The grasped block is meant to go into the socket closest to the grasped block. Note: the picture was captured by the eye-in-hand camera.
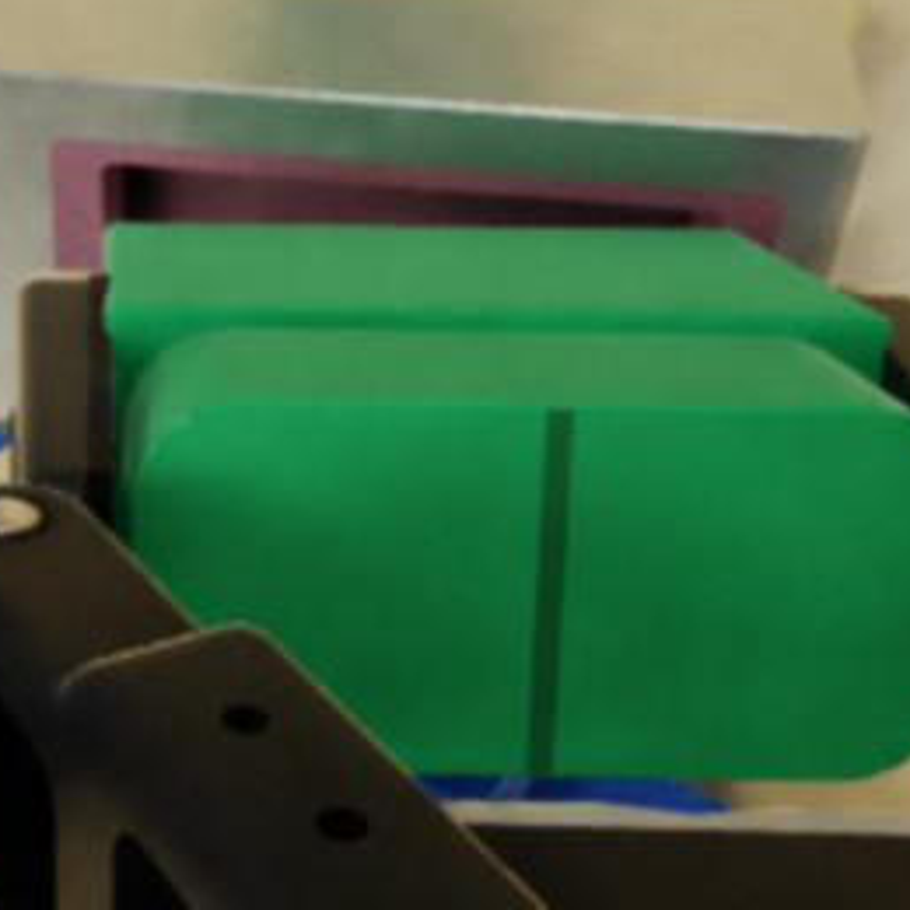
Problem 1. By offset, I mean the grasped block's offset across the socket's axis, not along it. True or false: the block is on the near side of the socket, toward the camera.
True
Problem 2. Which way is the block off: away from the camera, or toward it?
toward
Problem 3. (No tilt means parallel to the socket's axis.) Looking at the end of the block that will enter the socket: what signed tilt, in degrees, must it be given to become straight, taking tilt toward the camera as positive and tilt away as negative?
29°
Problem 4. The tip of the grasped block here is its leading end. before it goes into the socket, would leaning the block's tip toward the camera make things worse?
no
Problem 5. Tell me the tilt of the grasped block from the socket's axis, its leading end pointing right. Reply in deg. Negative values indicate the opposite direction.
-10
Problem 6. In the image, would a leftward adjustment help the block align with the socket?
Yes
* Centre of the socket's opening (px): [393, 302]
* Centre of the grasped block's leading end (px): [414, 378]
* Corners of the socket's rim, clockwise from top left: [101, 162], [724, 212], [670, 436], [106, 381]
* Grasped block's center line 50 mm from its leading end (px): [522, 552]
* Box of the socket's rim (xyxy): [101, 162, 724, 436]
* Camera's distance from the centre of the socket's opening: 21.0 cm
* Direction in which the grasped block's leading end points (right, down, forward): [0.02, -0.19, 0.98]
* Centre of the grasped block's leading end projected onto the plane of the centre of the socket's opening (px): [419, 274]
